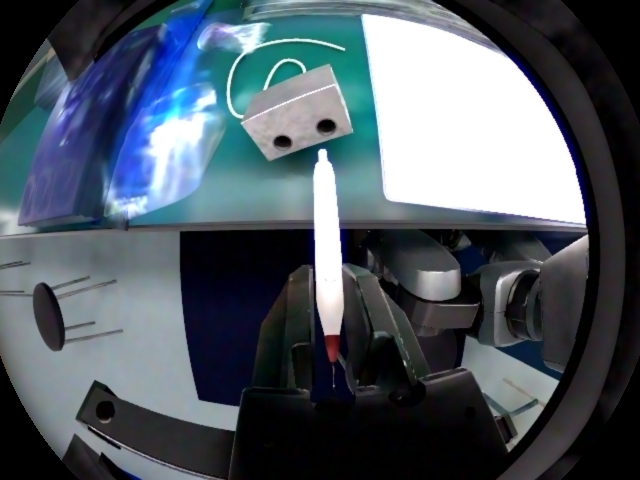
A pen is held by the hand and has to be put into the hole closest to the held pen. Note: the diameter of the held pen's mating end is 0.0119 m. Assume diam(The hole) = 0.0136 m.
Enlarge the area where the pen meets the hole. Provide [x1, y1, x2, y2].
[260, 100, 380, 220]
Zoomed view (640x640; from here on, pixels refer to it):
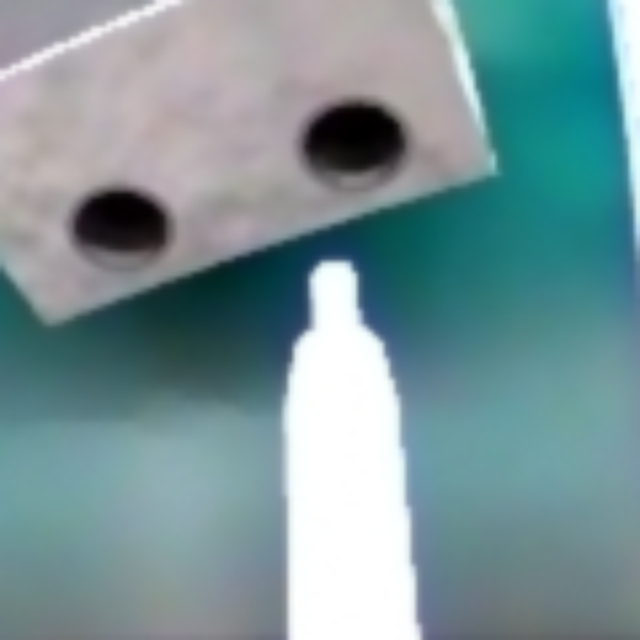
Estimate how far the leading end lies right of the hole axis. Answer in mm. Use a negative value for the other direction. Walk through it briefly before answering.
Leading end at [333, 277], hole at [354, 145]
Gap along the axis ≈ 29.2 mm
Pushed straight in, it lands at [325, 150]
Its miss has a component of 29.9 px left
Scale that way ≈ 7.37 px/mm
Offset = 29.9 / 7.37 = 4.1 mm
Answer: -4.1
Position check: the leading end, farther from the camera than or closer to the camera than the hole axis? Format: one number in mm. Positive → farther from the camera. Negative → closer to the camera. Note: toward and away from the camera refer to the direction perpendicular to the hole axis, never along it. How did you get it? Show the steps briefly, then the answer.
Leading end at [333, 277], hole at [354, 145]
Gap along the axis ≈ 29.2 mm
Pushed straight in, it lands at [325, 150]
Its miss has a component of 3.5 px farther from the camera
Scale that way ≈ 6.03 px/mm
Offset = 3.5 / 6.03 = 0.6 mm
Answer: +0.6
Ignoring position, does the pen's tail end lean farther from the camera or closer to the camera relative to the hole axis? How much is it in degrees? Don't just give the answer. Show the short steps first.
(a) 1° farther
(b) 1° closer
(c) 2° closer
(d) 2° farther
If it were straight, the pen would be seen about 38° from end-on
It's seen about 40° from end-on
Its tail end leans 40 - 38 = 2° farther from the camera, so its leading end points closer to the camera
Answer: d
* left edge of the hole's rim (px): [304, 149]
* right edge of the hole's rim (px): [405, 141]
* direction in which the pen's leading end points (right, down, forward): [-0.03, -0.88, 0.48]
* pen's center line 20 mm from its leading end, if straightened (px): [340, 388]
